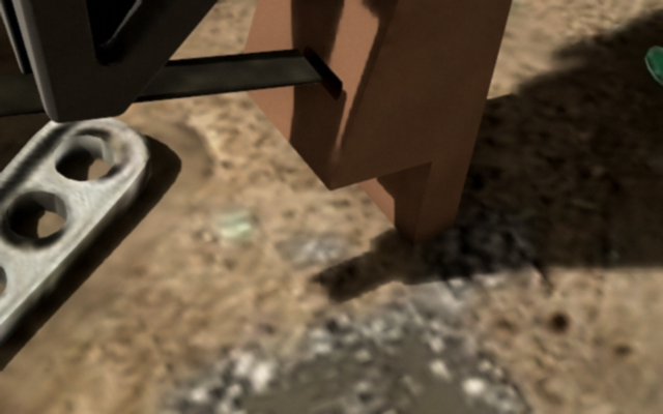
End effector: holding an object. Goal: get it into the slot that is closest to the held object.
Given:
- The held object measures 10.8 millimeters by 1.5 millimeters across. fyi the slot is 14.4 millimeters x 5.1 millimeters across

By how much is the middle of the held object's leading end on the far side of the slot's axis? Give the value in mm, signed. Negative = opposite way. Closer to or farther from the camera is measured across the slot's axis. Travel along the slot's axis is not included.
-5.5
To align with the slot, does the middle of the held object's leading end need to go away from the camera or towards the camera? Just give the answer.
away
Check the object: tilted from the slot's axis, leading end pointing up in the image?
no
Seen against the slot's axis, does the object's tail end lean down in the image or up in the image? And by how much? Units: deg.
up, 5°
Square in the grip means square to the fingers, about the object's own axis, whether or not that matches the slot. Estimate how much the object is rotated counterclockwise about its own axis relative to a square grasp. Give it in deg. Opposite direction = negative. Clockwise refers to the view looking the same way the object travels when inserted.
0
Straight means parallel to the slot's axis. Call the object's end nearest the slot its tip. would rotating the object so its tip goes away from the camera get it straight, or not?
yes
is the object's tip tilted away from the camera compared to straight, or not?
no
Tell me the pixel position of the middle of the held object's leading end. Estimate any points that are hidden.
(309, 65)
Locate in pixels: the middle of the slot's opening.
(321, 72)
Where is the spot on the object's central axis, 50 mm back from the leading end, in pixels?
(86, 87)
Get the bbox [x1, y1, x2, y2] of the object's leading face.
[296, 48, 323, 82]
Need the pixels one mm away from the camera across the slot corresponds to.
2.8
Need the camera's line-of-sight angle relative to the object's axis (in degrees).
56°
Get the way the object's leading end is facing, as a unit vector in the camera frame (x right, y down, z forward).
[0.82, -0.14, 0.56]
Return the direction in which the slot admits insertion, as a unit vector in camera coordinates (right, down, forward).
[0.78, -0.24, 0.57]
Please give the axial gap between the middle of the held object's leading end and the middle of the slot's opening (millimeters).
6.8 mm
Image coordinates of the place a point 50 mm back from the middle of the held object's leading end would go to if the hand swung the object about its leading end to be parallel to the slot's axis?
(94, 112)
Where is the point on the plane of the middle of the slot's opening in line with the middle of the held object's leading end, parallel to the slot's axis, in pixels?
(335, 60)
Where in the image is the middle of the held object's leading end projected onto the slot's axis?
(296, 77)
